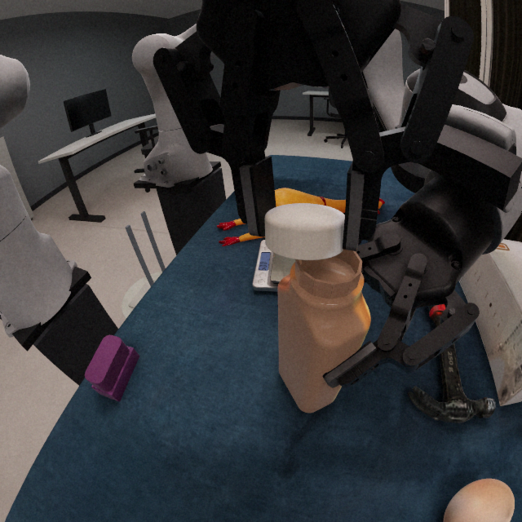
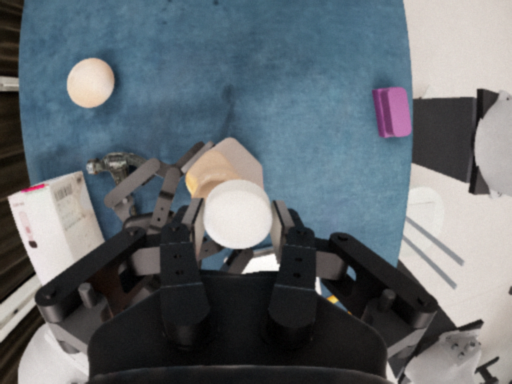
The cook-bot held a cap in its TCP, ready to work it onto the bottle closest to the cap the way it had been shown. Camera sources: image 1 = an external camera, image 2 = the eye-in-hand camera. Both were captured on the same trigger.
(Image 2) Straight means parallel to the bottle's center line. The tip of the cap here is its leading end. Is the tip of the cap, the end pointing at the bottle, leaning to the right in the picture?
No
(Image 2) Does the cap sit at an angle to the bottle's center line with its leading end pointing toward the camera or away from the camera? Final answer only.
toward
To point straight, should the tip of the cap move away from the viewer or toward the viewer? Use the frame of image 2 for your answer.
away
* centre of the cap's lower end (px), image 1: (305, 242)
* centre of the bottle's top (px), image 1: (329, 260)
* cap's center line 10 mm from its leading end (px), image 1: (305, 223)
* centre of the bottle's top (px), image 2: (218, 203)
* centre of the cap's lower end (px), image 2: (238, 208)
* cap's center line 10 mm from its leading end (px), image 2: (237, 217)
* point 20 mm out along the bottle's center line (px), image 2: (213, 214)
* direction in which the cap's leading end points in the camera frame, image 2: [-0.04, -0.48, 0.88]
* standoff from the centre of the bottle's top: 8.2 mm
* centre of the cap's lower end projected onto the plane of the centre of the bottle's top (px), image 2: (239, 204)
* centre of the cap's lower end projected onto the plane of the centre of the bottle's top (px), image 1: (304, 254)
